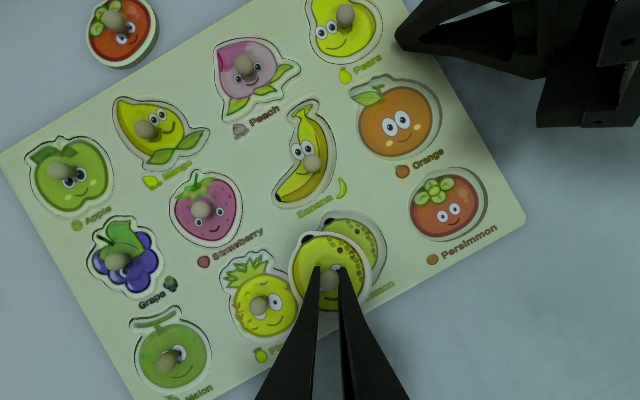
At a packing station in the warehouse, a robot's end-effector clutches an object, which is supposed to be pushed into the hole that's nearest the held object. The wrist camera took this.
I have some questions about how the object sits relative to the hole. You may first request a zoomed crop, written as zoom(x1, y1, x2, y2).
zoom(220, 150, 430, 360)
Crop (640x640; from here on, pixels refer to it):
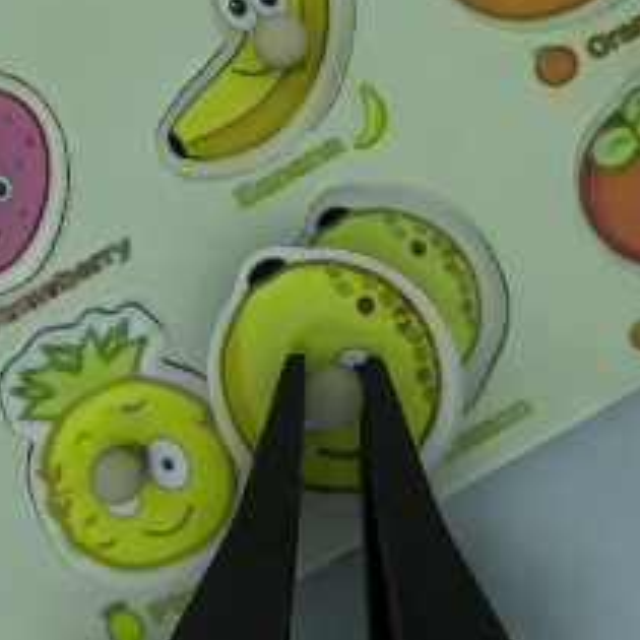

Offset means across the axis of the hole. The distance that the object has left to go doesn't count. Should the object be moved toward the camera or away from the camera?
toward the camera

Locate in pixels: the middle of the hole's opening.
[393, 305]

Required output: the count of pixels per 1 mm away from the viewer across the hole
4.5

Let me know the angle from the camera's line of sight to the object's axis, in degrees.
15°

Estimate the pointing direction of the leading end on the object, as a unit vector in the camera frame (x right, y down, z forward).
[0.02, 0.07, 1.00]

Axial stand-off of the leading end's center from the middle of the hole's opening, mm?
Unclear from nearly end-on: about 6 to 22 mm. A side view would settle it.

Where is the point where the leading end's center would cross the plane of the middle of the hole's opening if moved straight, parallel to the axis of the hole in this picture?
[331, 353]

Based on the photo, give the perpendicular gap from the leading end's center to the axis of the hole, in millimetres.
17.5 mm
